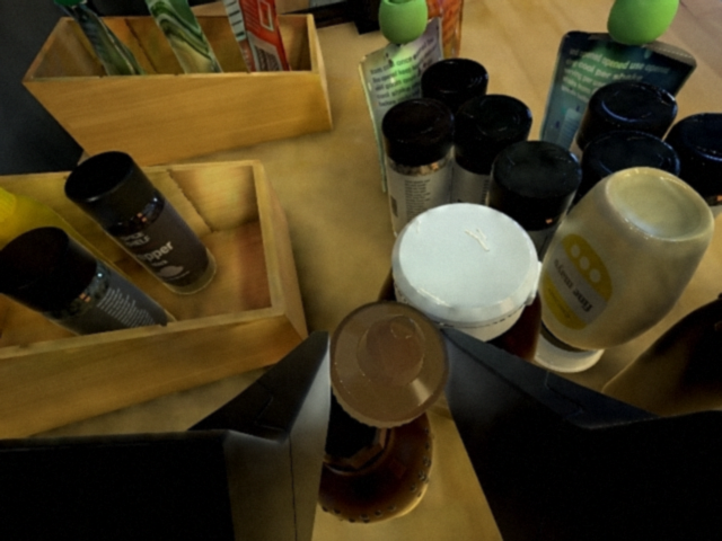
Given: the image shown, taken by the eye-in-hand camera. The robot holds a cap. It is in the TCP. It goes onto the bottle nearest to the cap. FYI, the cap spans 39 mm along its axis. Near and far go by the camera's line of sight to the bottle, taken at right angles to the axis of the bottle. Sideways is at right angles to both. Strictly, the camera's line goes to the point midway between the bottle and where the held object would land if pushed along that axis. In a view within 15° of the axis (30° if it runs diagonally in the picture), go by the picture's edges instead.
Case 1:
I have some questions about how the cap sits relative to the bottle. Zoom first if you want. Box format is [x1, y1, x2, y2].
[270, 280, 530, 540]
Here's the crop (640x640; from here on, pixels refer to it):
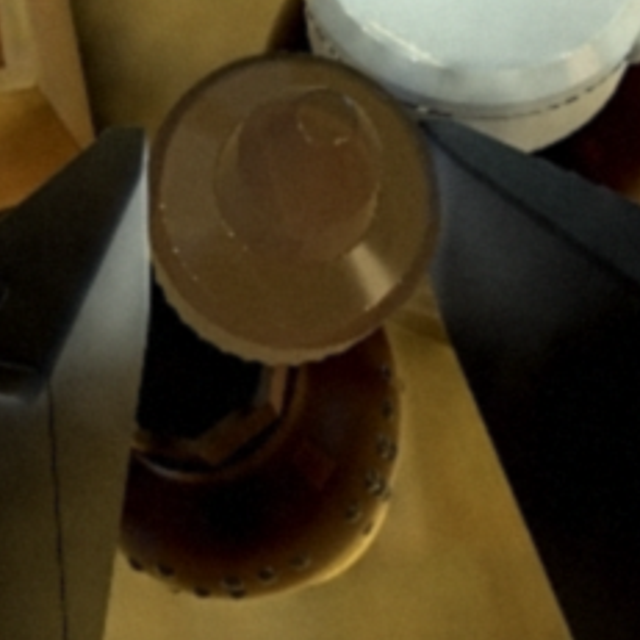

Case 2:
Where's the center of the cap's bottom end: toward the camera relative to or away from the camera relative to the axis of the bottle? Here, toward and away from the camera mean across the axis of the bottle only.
away

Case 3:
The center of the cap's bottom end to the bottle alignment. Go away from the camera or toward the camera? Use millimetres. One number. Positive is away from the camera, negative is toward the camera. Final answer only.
-3.6

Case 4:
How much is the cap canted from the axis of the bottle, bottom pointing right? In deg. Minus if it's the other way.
-7

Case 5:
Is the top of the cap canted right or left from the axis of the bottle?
right

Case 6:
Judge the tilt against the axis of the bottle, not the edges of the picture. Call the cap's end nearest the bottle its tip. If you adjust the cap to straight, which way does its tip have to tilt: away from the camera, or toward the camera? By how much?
Toward the camera, 10 degrees

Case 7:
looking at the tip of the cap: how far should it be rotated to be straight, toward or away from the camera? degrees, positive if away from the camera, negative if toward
-10°

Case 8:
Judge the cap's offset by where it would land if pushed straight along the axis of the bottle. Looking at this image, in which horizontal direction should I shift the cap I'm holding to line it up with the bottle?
To the left.

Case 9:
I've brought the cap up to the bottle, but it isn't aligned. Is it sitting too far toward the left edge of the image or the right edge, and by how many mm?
The right edge, 16.2 mm
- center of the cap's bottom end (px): [278, 222]
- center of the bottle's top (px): [178, 337]
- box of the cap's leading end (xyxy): [144, 96, 410, 366]
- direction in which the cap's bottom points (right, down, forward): [-0.05, 0.44, 0.90]
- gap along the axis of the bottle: 7.3 mm
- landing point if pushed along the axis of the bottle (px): [284, 242]
